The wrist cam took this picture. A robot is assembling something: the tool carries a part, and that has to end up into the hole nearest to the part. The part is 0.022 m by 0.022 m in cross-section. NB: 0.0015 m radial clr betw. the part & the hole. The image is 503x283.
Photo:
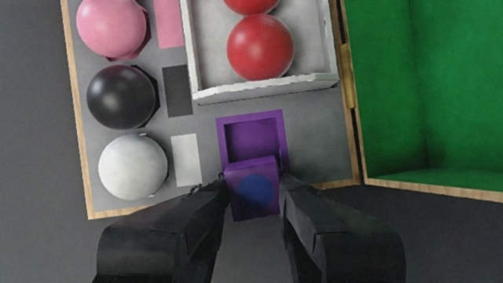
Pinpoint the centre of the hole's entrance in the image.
x=252, y=147

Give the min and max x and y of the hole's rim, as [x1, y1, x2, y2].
[223, 117, 282, 176]

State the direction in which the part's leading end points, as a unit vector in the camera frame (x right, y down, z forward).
[0.02, -0.09, 1.00]

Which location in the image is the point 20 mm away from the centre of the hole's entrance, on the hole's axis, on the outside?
x=252, y=147

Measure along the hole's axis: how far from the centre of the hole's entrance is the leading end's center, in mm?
Can't tell exactly from nearly end-on: probably 0 to 15 mm. A side view would settle it.

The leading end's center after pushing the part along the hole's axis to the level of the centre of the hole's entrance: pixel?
x=255, y=181

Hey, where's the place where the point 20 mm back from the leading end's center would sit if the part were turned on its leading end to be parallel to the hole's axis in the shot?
x=255, y=186

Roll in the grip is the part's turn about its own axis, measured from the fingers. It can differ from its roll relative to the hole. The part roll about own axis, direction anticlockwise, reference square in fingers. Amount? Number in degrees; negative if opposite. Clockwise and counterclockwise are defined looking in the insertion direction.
11

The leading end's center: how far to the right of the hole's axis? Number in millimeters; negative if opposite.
1.2

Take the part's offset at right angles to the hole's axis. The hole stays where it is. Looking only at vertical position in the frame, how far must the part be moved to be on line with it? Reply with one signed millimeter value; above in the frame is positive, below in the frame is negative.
+16.2 mm

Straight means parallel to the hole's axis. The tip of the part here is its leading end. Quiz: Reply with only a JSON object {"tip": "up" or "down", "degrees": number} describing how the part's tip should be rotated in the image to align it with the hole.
{"tip": "down", "degrees": 5}

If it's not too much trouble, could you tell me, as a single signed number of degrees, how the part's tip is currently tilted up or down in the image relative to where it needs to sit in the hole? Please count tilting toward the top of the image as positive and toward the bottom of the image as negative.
+5°

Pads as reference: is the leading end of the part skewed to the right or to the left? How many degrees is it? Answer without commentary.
0 degrees

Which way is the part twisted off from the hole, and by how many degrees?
Counterclockwise, 4°

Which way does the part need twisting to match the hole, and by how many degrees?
Clockwise, 4°

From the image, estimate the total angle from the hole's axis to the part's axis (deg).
5 degrees
